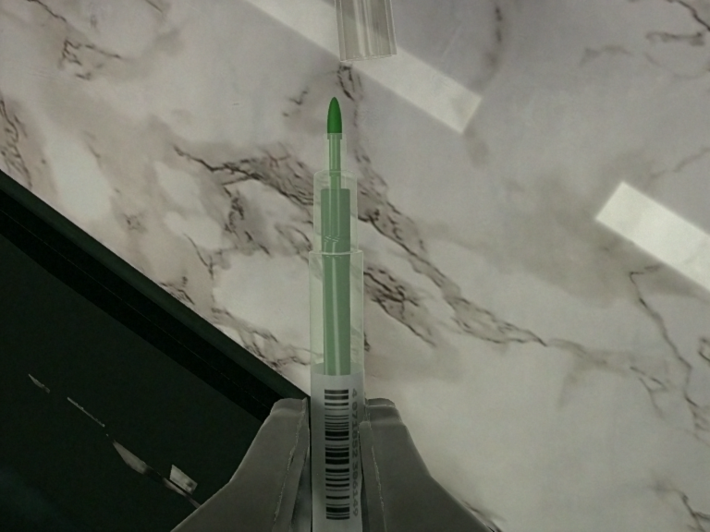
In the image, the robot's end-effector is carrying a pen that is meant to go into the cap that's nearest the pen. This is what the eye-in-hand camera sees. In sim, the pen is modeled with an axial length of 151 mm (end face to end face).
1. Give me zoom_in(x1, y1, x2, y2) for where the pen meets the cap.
zoom_in(200, 20, 420, 240)
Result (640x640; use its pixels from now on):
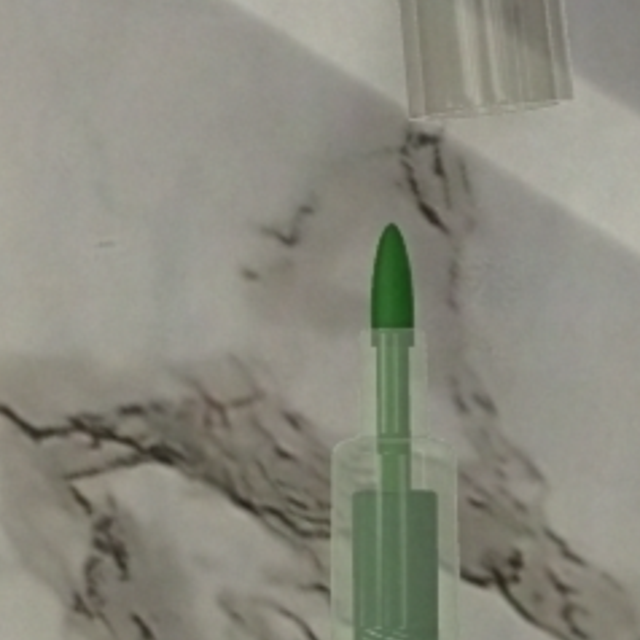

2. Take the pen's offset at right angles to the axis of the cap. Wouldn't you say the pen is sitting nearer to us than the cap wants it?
Yes

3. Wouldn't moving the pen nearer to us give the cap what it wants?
No

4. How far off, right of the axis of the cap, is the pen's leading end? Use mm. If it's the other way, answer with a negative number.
-6.8

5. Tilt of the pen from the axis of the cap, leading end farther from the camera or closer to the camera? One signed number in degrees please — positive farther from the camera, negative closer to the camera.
3

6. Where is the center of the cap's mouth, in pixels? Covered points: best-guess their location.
(491, 110)

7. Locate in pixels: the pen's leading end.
(391, 222)

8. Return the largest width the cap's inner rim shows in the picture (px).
135 px

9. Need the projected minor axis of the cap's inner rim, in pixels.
7 px

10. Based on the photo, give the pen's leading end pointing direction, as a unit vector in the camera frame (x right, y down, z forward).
[-0.01, -0.99, -0.14]

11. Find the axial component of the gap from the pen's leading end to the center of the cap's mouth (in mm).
6.2 mm

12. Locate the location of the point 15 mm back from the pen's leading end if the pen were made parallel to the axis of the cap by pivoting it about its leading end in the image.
(421, 473)

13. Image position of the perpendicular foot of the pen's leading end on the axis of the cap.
(502, 211)

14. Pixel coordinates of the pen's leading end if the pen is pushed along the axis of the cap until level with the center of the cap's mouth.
(378, 115)
